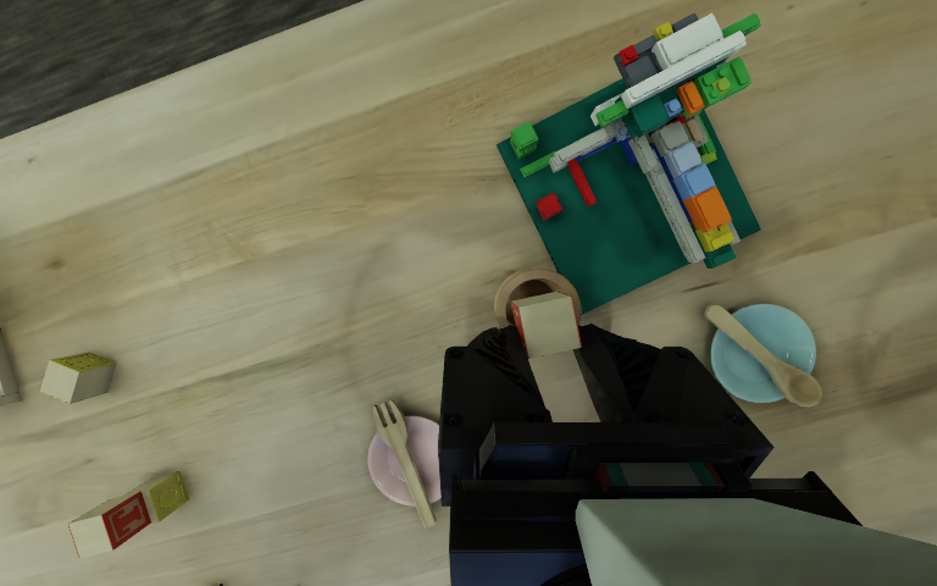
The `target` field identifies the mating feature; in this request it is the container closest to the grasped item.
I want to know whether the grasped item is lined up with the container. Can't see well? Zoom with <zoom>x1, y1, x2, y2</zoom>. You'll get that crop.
<zoom>450, 230, 610, 390</zoom>
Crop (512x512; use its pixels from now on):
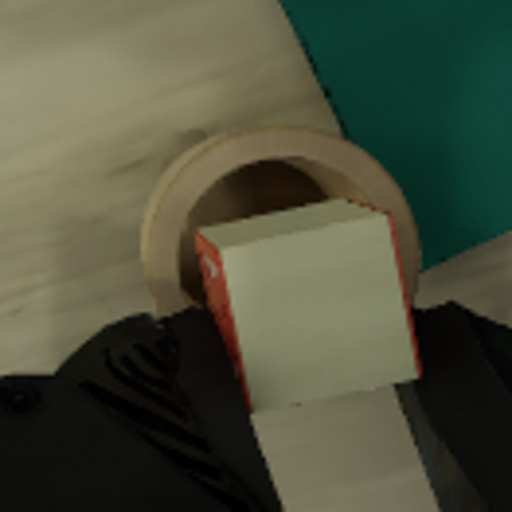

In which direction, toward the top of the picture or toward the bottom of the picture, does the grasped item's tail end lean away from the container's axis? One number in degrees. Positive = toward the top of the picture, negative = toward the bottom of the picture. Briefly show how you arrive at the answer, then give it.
Leading end at [283, 285]
20 mm back along its center line: [307, 304]
If it were straight, that would be at [300, 299]
The difference has a component of 5.1 px toward the bottom of the picture
At about 5.63 px/mm, that's 5.1 / 5.63 = 0.9 mm
Its tail end leans asin(0.9 / 20) = 3° that way, so its leading end points toward the top of the picture
So: -3

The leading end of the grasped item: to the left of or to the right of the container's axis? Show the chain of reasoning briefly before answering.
Leading end at [283, 285], container at [282, 261]
Gap along the axis ≈ 19.6 mm
Pushed straight in, it lands at [269, 273]
Its miss has a component of 13.0 px to the left
Scale that way ≈ 4.73 px/mm
Offset = 13.0 / 4.73 = 2.7 mm
So: Left

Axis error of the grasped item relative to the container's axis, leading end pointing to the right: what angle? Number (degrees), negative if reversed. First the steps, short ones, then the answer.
Leading end at [283, 285]
20 mm back along its center line: [307, 304]
If it were straight, that would be at [300, 299]
The difference has a component of 7.0 px to the right
At about 5.73 px/mm, that's 7.0 / 5.73 = 1.2 mm
Its tail end leans asin(1.2 / 20) = 3° that way, so its leading end points to the left
So: -3
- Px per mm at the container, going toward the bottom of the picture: 4.7
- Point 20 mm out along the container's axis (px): [298, 272]
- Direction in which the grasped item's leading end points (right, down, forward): [0.00, -0.09, 1.00]
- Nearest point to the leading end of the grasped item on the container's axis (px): [298, 271]
